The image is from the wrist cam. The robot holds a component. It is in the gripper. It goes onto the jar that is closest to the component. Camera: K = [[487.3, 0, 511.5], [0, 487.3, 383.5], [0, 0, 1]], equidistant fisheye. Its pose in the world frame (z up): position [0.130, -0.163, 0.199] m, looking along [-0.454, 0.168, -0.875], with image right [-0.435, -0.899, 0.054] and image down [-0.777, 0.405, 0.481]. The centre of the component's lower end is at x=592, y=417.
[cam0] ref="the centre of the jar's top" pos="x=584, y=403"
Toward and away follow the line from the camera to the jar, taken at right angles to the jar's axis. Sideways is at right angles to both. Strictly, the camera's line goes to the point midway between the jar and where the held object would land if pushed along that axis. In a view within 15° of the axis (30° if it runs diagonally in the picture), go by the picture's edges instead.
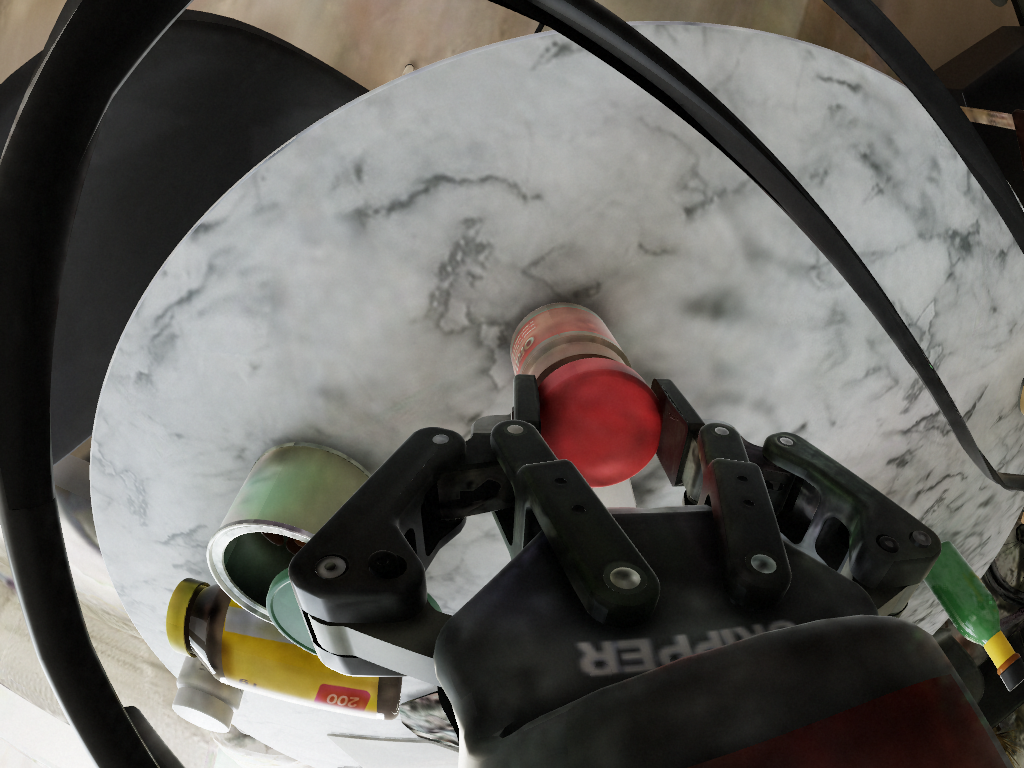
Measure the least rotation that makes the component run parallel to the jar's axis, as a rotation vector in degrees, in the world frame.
[-2, -6, 0]

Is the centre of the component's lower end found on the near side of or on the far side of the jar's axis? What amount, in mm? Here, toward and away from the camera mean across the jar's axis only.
Near side, 0.5 mm

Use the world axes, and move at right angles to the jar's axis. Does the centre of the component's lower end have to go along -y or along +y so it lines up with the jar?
+y

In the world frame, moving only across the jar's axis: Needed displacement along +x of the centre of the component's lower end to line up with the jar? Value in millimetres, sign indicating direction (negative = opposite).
-0.5

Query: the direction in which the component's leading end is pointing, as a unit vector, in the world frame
[-0.10, 0.03, -0.99]

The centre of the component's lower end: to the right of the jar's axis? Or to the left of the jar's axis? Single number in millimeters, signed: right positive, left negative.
1.0

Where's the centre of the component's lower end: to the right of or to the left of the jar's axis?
Right

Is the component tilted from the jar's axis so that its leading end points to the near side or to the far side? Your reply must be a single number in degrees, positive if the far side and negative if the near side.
6

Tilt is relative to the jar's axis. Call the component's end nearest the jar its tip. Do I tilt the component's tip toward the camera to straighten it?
Yes.
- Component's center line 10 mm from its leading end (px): x=597, y=431
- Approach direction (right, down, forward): [-0.05, -0.48, 0.87]
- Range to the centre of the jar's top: 17.7 cm
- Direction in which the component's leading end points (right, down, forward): [-0.03, -0.39, 0.92]
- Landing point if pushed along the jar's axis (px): x=586, y=401
